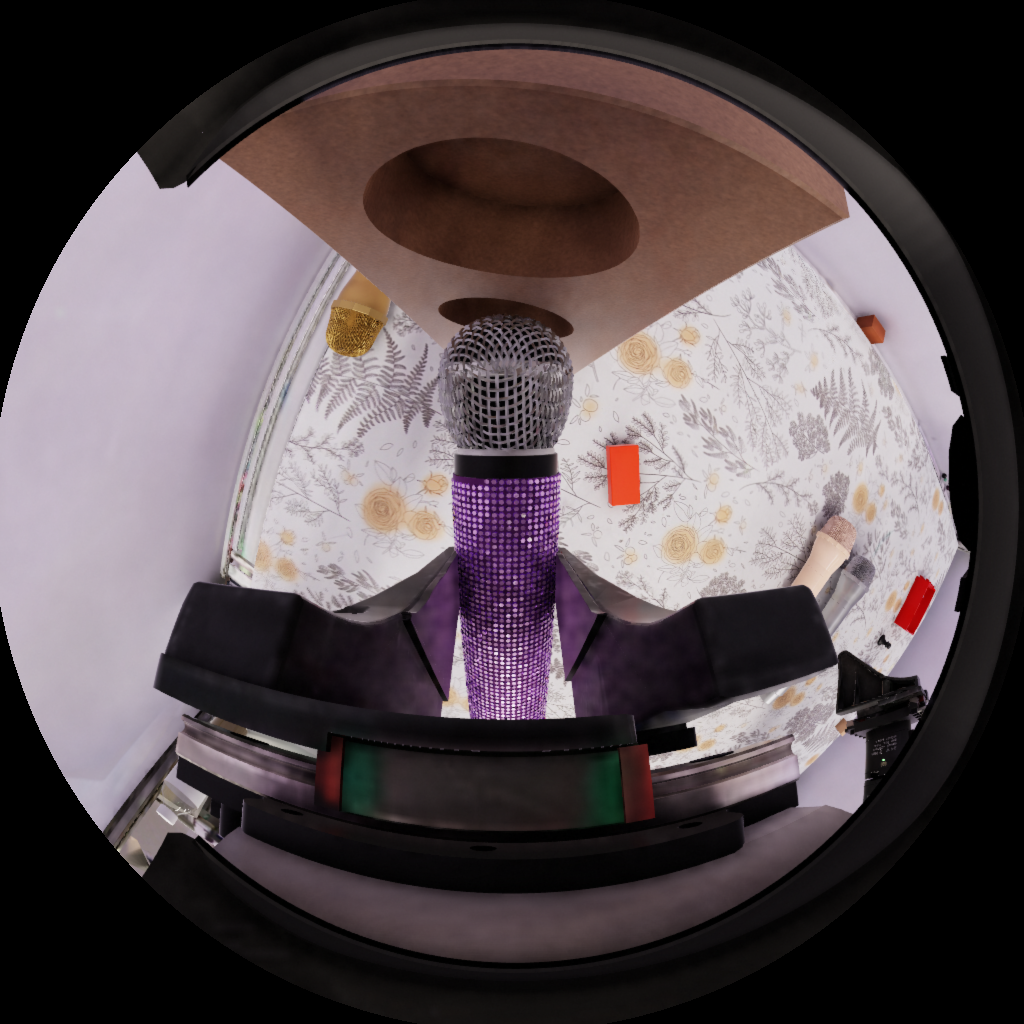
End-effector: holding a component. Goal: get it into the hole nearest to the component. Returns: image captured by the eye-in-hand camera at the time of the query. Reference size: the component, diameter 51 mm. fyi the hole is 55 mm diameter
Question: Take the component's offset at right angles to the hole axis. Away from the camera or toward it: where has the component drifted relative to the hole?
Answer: Toward it
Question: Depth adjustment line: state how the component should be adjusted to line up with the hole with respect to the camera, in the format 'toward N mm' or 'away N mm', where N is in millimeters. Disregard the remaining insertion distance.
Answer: away 8 mm
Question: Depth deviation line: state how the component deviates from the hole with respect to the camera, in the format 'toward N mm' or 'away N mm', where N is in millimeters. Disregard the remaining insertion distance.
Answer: toward 8 mm
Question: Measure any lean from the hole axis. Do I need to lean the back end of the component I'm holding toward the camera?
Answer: No.
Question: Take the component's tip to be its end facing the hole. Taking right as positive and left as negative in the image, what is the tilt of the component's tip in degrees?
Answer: -9°
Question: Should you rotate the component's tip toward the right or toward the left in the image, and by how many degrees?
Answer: Toward the right, 9°
